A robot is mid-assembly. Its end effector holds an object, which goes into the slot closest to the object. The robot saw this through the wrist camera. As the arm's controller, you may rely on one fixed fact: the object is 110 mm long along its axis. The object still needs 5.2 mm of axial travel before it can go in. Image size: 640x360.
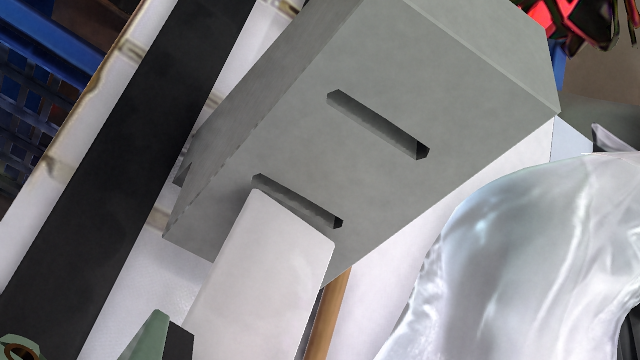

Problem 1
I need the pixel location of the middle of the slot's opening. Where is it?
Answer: [298, 201]
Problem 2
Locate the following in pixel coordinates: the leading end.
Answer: [294, 218]
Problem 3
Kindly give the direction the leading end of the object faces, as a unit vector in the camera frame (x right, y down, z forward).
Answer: [0.29, -0.68, 0.67]
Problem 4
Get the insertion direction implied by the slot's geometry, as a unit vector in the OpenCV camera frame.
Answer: [0.14, -0.71, 0.69]
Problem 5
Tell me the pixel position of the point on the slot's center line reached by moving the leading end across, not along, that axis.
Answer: [295, 213]
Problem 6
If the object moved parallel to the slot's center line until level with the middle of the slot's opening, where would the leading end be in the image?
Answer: [297, 206]
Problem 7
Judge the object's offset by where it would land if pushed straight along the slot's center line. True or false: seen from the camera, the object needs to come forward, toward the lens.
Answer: True
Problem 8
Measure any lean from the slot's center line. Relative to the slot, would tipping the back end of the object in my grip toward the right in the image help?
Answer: Yes
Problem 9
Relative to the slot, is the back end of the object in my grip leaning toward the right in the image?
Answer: No
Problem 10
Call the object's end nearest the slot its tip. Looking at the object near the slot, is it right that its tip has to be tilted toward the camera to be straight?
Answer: No
